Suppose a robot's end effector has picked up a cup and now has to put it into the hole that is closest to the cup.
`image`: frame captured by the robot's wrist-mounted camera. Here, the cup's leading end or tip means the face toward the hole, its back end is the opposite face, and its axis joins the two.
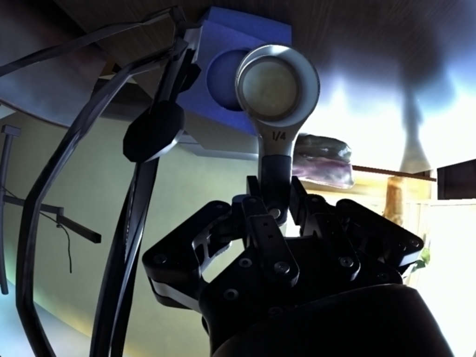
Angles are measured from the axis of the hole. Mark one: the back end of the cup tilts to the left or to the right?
right
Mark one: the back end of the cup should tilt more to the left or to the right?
left
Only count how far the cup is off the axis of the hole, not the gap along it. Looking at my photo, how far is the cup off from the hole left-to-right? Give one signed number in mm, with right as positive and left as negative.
+22.0 mm
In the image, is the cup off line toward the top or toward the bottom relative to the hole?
Toward the bottom
